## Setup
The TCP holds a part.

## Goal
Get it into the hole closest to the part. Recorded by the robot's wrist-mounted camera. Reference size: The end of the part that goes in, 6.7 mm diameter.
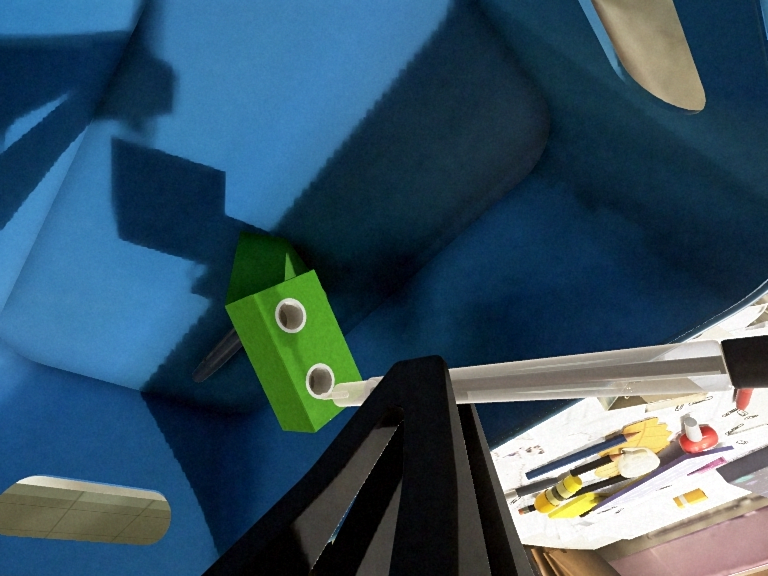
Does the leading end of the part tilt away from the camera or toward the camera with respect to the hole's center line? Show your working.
If it were straight, the part would be seen about 35° from end-on
It's seen about 40° from end-on
Its back end leans 40 - 35 = 5° away from the camera, so its leading end points toward the camera
Answer: Toward
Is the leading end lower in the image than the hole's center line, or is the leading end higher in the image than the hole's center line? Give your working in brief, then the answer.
Leading end at [321, 396], hole at [320, 380]
Gap along the axis ≈ 2.9 mm
Pushed straight in, it lands at [316, 396]
Its miss has a component of 15.5 px down in the image
Scale that way ≈ 3.18 px/mm
Offset = 15.5 / 3.18 = 4.9 mm
Answer: Lower
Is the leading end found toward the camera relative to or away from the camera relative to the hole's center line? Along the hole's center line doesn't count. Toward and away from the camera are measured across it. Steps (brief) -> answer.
Leading end at [321, 396], hole at [320, 380]
Gap along the axis ≈ 2.9 mm
Pushed straight in, it lands at [316, 396]
Its miss has a component of 4.5 px toward the camera
Scale that way ≈ 2.56 px/mm
Offset = 4.5 / 2.56 = 1.8 mm
Answer: Toward
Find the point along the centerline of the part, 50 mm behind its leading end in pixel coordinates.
[459, 385]
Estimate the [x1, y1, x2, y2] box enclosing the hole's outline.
[308, 366, 331, 395]
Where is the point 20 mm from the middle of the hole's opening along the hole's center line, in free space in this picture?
[360, 377]
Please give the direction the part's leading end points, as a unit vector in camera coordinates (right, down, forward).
[-0.75, 0.23, 0.62]
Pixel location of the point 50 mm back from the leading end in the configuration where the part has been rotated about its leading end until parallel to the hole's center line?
[450, 392]
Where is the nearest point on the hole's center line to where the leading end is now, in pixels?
[325, 380]
